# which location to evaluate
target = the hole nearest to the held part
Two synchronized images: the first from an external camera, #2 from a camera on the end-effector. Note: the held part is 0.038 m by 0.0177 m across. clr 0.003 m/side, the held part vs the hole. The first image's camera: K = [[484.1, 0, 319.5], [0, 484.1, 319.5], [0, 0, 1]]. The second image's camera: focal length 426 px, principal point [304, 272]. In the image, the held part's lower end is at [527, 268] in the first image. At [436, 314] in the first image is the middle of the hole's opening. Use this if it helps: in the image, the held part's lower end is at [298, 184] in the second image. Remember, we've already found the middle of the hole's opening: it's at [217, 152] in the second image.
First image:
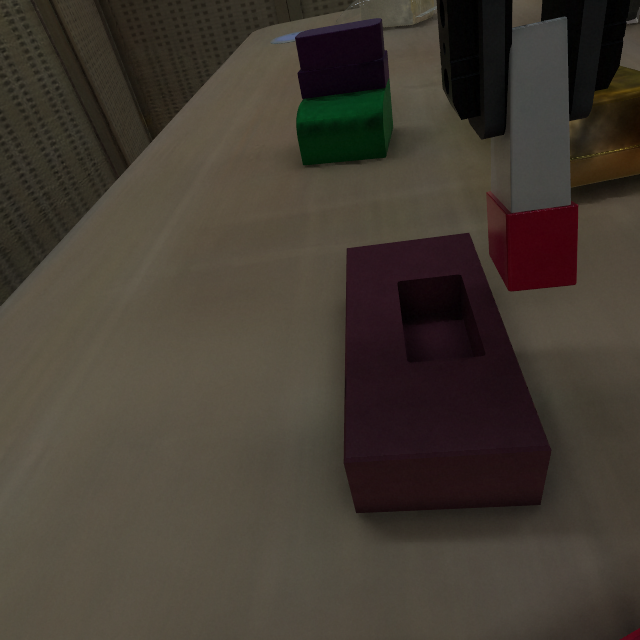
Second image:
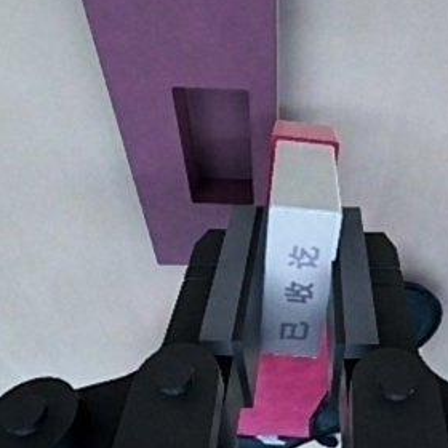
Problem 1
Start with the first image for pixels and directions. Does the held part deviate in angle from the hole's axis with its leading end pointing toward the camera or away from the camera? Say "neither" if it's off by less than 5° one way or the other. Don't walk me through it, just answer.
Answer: toward
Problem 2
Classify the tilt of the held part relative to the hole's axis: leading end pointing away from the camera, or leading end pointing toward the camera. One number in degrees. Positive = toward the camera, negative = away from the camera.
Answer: 16
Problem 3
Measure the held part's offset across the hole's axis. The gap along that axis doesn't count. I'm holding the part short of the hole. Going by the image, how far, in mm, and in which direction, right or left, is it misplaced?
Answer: 27.5 mm, right
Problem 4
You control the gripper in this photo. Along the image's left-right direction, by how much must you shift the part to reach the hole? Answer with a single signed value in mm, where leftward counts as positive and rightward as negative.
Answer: +27.5 mm
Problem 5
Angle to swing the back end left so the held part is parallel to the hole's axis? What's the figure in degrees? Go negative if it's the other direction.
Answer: -5
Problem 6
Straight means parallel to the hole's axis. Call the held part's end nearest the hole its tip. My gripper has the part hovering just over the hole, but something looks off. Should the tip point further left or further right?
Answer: Further left.
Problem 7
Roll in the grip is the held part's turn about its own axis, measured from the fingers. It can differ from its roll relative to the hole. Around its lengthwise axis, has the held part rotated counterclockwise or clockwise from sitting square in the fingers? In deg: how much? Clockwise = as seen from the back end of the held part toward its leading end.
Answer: clockwise, 6°
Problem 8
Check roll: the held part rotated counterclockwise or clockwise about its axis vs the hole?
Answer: clockwise
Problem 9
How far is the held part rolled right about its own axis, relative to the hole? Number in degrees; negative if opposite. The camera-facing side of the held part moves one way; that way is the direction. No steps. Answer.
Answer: -4
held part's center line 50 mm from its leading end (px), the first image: [524, 93]
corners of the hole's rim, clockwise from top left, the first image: [397, 281], [460, 274], [486, 355], [407, 362]
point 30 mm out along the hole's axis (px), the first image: [434, 238]
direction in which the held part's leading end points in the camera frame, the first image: [0.17, 0.91, 0.37]
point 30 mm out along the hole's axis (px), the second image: [204, 205]
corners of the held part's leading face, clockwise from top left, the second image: [275, 119], [334, 126], [318, 240], [267, 235]
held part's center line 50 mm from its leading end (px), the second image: [297, 254]
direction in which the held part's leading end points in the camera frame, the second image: [0.00, -0.49, 0.87]
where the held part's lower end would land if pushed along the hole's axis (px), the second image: [298, 157]
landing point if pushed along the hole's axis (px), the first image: [523, 307]
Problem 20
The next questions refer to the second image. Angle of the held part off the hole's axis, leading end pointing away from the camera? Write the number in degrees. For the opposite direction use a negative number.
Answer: 16
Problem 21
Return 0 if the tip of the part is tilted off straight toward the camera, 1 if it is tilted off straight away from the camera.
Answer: 1
